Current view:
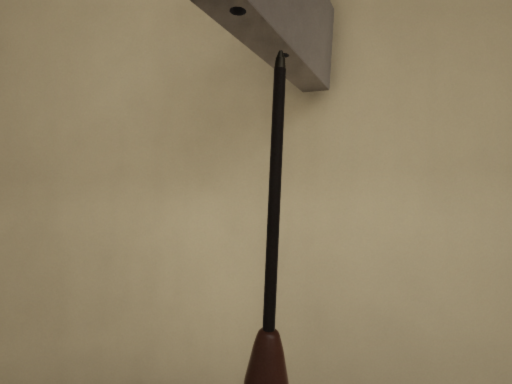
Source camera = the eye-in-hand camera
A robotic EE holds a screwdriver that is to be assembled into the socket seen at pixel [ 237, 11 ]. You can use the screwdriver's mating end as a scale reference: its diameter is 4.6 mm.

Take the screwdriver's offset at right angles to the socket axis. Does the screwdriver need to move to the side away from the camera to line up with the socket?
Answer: No
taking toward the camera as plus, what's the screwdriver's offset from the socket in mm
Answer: -10.3 mm
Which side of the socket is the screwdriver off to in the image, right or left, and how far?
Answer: Right, 16.0 mm
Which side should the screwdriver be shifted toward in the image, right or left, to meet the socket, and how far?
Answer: Left, 16.0 mm
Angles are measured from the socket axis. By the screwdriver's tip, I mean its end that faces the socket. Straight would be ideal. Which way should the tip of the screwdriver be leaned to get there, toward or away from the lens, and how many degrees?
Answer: Toward the lens, 5°
